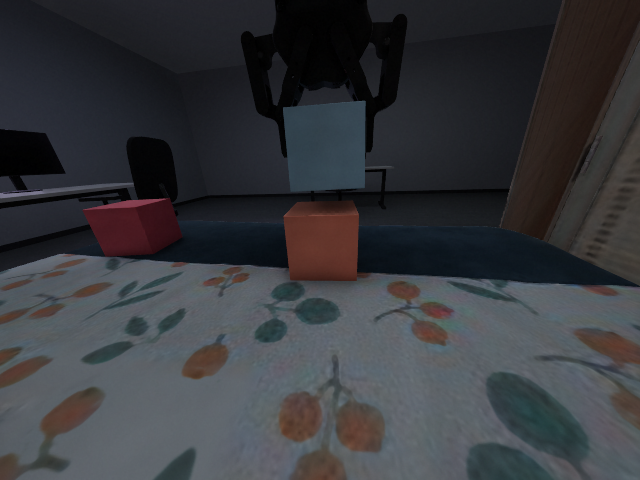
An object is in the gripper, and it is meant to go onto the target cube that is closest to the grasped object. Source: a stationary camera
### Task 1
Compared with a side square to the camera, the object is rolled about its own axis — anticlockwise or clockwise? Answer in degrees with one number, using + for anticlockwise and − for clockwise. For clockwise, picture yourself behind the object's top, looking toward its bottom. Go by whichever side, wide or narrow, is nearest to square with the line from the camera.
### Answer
-1
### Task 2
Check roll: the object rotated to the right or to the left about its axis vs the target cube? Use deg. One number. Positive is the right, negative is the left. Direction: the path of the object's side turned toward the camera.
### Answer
1
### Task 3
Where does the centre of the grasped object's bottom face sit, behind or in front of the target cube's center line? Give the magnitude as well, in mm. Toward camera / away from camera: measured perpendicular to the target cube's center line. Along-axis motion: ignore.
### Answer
Unclear from this view: somewhere between 9.0 mm behind and 30.0 mm behind. A closer look or another angle would help.
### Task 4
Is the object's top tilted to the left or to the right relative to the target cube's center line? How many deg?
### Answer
0°
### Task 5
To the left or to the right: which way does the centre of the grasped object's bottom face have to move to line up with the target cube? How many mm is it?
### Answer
6.3 mm left
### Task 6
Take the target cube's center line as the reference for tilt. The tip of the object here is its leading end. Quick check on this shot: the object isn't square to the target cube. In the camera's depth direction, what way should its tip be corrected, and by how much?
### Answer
Away from the camera, 7°
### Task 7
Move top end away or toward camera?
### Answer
toward
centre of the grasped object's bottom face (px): (328,189)
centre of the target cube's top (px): (322,207)
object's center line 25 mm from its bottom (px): (327,165)
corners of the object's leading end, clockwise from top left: (290,191), (301,191), (356,188), (365,188)
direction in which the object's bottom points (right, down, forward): [0.05, 0.97, 0.25]
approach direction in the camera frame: [0.04, 0.93, 0.37]
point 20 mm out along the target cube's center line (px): (322,188)
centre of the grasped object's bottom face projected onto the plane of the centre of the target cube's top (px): (328,204)
